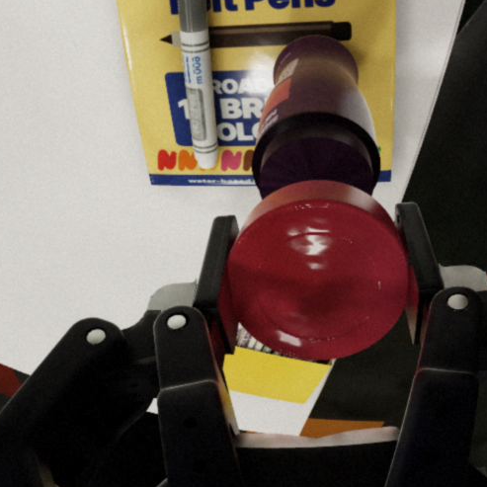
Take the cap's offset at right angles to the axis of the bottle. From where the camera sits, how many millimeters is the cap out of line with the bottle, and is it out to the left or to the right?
0.8 mm, to the right
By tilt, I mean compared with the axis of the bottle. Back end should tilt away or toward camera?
away
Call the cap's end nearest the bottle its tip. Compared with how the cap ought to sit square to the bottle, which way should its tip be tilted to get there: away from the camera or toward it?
Toward it
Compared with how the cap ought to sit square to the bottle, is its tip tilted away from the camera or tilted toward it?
Away from the camera
